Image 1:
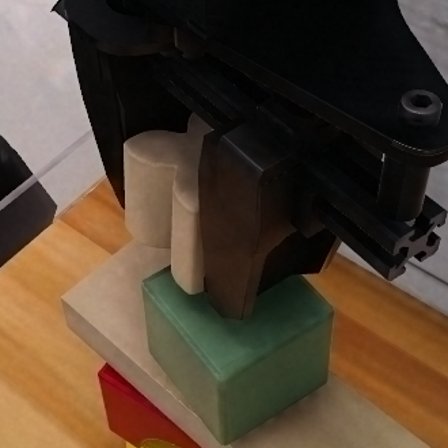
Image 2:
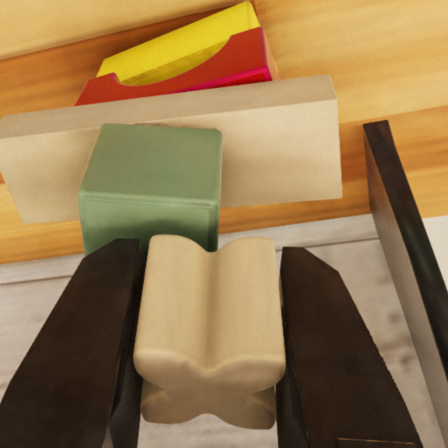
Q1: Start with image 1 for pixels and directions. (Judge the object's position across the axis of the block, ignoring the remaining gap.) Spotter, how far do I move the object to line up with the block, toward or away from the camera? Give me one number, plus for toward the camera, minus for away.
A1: +11.7 mm
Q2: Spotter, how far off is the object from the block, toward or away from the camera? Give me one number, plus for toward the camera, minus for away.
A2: -11.7 mm
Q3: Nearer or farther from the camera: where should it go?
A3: nearer
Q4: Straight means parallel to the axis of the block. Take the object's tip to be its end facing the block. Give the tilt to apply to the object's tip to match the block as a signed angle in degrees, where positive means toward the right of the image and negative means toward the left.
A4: +3.5°
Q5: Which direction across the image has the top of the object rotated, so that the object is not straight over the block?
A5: Right
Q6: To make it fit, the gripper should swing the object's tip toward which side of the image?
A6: Right
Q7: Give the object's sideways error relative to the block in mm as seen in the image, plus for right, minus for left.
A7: -6.5 mm
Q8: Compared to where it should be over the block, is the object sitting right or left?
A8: left
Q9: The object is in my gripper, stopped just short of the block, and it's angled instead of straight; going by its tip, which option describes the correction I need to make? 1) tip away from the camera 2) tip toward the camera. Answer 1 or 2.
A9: 1
